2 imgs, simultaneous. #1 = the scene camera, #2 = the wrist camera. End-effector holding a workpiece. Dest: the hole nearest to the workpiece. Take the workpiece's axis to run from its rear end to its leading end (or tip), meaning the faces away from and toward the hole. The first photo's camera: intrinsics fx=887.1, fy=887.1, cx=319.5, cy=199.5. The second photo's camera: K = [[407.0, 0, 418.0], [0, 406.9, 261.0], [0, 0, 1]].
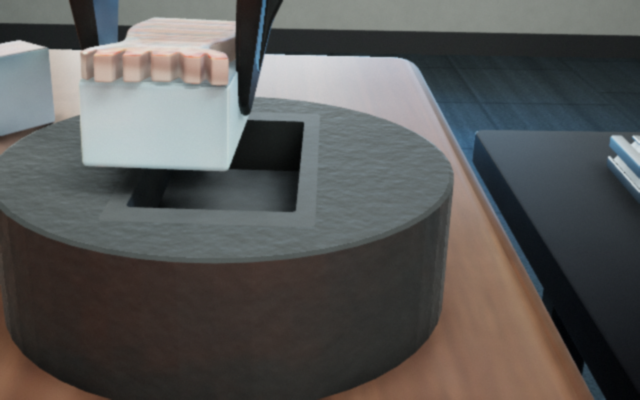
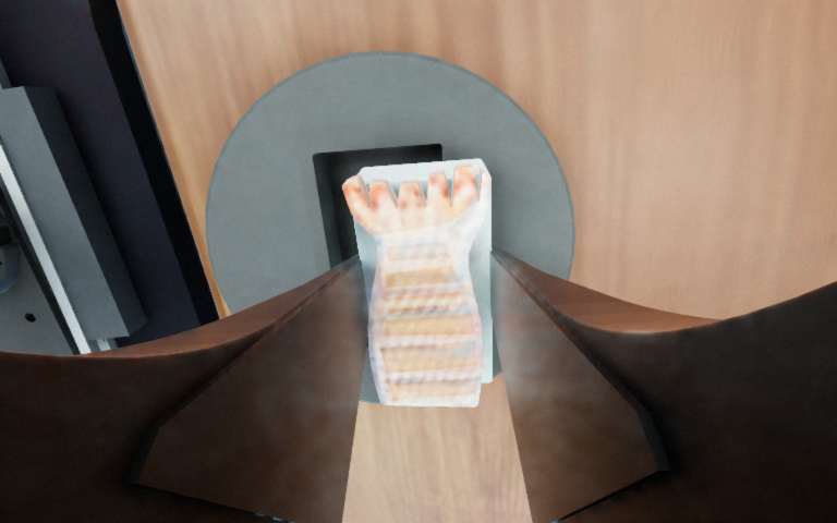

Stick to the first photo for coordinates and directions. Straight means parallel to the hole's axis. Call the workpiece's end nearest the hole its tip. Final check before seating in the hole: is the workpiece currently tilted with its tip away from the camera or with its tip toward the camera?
It is tilted with its tip 4° toward the camera.
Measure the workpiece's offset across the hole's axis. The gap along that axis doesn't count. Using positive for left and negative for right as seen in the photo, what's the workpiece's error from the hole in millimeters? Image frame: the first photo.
+13.9 mm
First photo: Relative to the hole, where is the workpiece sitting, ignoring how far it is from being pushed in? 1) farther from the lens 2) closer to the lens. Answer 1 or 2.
1
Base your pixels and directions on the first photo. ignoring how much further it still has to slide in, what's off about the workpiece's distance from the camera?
it's too far
